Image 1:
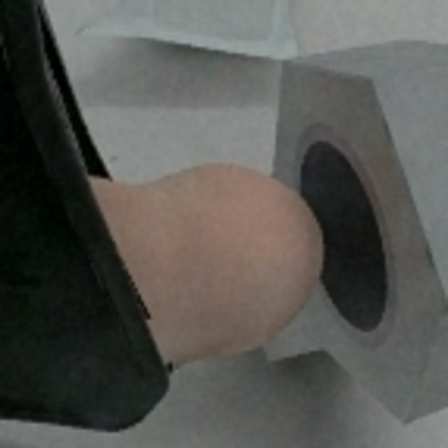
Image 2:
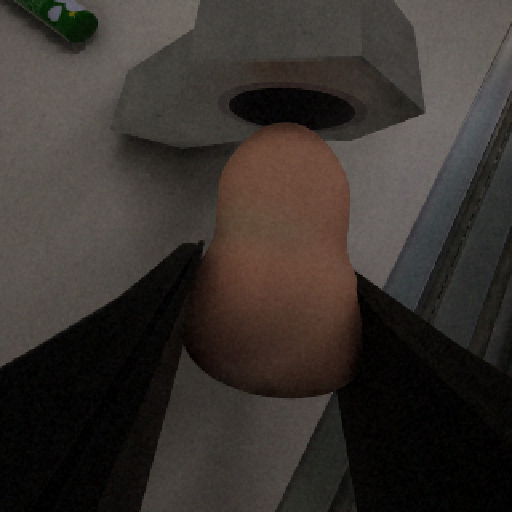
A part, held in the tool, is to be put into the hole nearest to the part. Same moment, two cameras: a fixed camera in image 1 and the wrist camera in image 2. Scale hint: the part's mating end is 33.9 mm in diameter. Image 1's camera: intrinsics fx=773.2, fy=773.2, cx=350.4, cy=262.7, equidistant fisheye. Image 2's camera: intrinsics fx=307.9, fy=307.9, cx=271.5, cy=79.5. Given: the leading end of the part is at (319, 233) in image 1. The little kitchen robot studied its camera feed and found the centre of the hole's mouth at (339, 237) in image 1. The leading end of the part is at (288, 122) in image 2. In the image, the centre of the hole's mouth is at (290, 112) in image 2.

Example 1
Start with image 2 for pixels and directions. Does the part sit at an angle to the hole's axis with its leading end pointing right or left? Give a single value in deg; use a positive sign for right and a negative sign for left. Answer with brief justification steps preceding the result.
Leading end at (288, 122)
50 mm back along its center line: (273, 340)
If it were straight, that would be at (274, 340)
The difference has a component of 1.7 px left
At about 4.55 px/mm, that's 1.7 / 4.55 = 0.4 mm
Its tail end leans asin(0.4 / 50) = 0° that way
Answer: 0

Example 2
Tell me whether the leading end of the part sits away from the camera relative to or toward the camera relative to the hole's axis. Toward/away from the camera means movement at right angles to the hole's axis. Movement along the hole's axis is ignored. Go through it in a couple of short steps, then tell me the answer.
Image 2: leading end at (288, 122), hole at (290, 112)
Image 1: leading end at (319, 233), hole at (339, 237)
Let g be the gap along the axis, d the offset away from image 2's camera, and s the offset to the right in image 2
s ≈ -0.4 mm
In image 2 it looks 3.0 mm out along the axis: 0.95 g + 0.32 d = 3.0
In image 1 it looks -1.8 mm across the axis (down is positive): 0.85 d + 0.53 s = -1.8
Solving: g = 3.8 mm, d = -1.9 mm
Answer: toward

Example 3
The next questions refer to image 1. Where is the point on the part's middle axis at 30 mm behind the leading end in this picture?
(164, 274)

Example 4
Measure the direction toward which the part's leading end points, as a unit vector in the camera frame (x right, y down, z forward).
[0.90, -0.25, 0.37]

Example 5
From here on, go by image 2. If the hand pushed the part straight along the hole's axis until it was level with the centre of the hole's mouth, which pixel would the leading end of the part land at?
(289, 110)

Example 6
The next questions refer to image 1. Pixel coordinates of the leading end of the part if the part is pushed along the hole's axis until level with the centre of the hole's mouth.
(337, 228)

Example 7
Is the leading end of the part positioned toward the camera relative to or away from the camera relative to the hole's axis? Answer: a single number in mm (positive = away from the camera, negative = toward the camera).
-0.6
